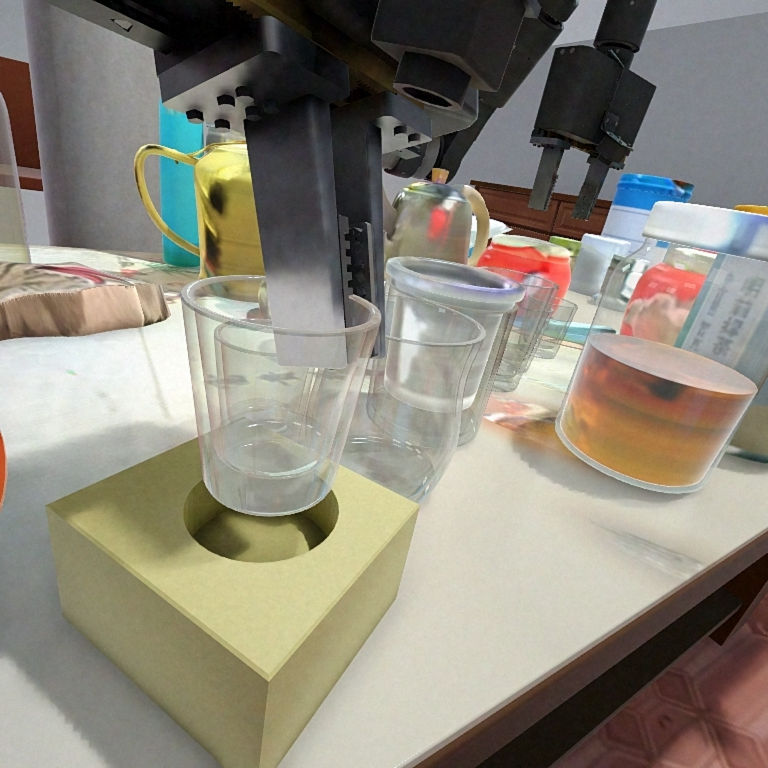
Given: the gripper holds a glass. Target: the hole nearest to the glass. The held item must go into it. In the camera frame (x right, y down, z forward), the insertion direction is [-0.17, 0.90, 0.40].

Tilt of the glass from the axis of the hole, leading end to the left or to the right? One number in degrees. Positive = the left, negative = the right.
0
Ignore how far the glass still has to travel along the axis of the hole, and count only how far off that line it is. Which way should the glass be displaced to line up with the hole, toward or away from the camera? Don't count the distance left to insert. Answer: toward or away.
toward
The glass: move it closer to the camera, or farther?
Closer
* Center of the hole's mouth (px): [264, 504]
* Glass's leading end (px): [271, 475]
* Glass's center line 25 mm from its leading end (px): [277, 401]
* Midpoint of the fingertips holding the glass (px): [332, 358]
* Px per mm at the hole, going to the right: 3.6
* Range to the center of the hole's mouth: 13.9 cm
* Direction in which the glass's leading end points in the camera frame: [-0.17, 0.90, 0.40]
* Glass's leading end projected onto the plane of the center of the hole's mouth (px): [270, 485]
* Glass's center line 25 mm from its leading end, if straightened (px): [277, 401]
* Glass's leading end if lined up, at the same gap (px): [265, 495]
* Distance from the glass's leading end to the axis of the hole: 9.1 mm
